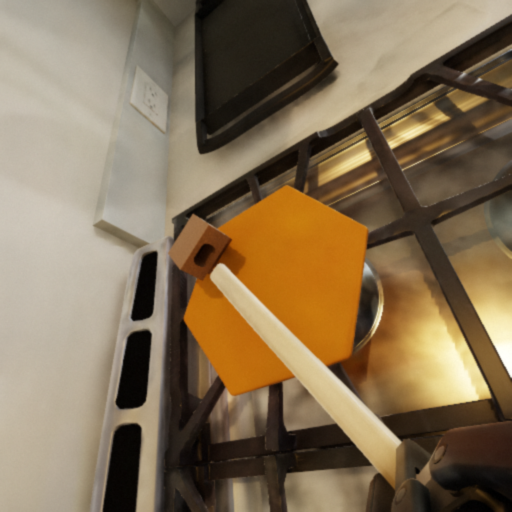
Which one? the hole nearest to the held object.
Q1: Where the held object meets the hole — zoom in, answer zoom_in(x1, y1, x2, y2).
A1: zoom_in(170, 210, 270, 310)
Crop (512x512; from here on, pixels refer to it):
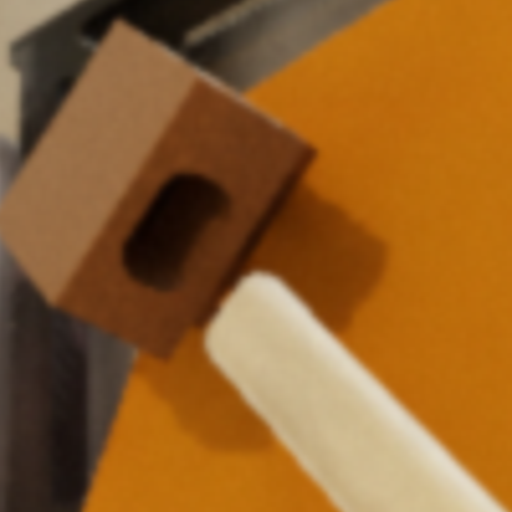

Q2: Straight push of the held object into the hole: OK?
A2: No. Tilt the held object's tail end 6.6 degrees left and 10.9 degrees toward the top of the picture, pivoting on its leading end. Shift the held object 2.1 mm left and 6.0 mm toward the top of the picture. Then slide it straight in.

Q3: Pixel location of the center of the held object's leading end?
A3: (235, 308)

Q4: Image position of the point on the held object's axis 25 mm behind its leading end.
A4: (318, 396)

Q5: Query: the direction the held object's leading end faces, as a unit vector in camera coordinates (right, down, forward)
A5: [-0.55, -0.46, 0.69]

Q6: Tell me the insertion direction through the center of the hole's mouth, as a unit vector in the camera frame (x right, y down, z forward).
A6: [-0.46, -0.31, 0.83]

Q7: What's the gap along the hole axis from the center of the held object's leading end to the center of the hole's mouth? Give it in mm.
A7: 19.9 mm

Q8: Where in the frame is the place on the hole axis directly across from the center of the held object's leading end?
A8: (221, 274)

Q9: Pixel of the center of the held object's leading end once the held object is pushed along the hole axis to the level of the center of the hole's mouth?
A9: (192, 265)
